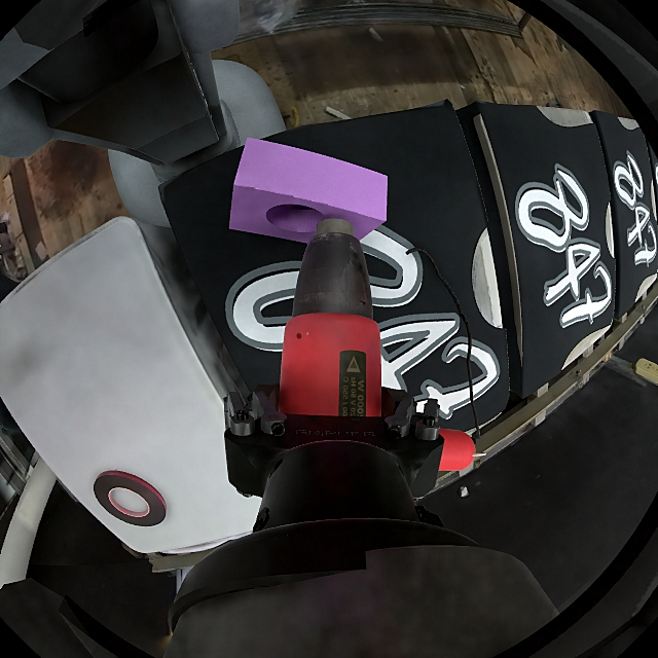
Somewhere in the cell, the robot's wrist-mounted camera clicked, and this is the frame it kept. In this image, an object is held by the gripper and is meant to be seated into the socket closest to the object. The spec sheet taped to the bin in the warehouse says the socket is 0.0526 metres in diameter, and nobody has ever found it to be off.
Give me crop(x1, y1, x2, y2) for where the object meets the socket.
crop(180, 160, 480, 460)
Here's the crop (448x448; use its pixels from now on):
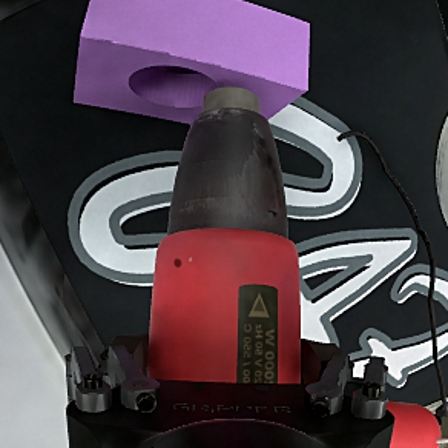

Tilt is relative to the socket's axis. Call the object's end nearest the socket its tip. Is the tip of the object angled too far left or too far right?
Too far left

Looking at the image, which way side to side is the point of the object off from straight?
Left

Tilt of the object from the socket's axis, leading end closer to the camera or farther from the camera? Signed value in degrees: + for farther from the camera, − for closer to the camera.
+5

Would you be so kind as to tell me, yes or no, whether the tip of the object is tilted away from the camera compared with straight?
Yes
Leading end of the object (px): [231, 100]
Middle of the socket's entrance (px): [173, 88]
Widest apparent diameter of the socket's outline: 92 px
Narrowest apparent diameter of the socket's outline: 40 px
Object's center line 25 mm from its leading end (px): [230, 140]
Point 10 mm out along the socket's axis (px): [171, 103]
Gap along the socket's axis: 5.5 mm
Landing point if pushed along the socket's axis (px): [232, 92]
